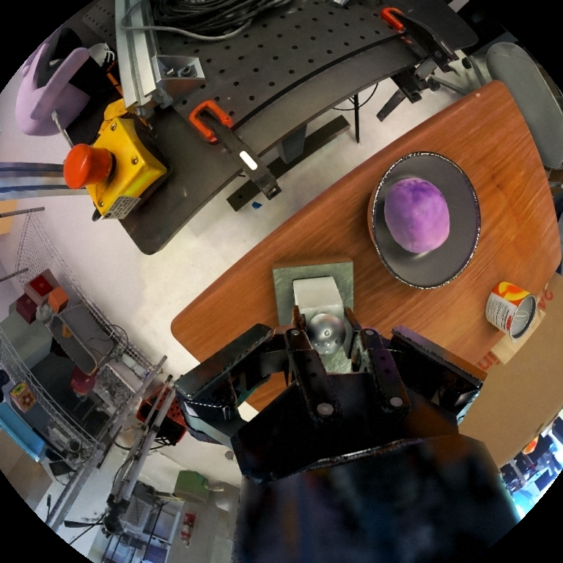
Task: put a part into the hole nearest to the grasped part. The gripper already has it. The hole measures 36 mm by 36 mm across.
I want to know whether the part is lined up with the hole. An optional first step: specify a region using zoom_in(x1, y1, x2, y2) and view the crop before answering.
zoom_in(240, 260, 380, 400)
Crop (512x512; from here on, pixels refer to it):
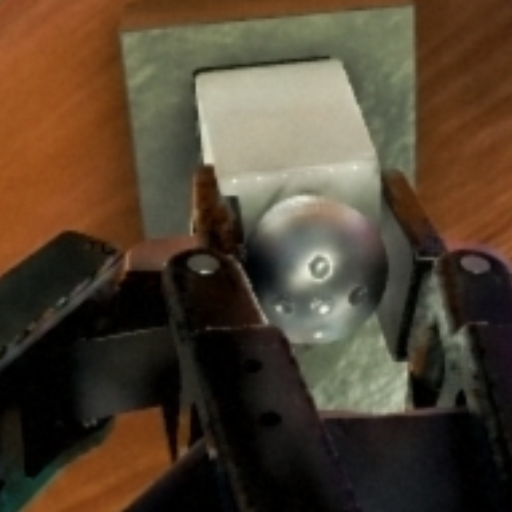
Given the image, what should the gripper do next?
It's lined up and straight, so guide it straight in.
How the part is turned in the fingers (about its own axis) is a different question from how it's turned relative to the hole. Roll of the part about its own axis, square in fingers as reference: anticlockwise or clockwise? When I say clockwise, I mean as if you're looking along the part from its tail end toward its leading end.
anticlockwise
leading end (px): (273, 134)
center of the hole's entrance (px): (271, 132)
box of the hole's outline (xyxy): [190, 54, 345, 205]
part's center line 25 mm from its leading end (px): (285, 174)
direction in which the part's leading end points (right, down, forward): [0.03, -0.28, 0.96]
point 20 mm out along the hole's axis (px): (280, 165)
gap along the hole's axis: 0.7 mm
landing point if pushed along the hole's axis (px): (273, 133)
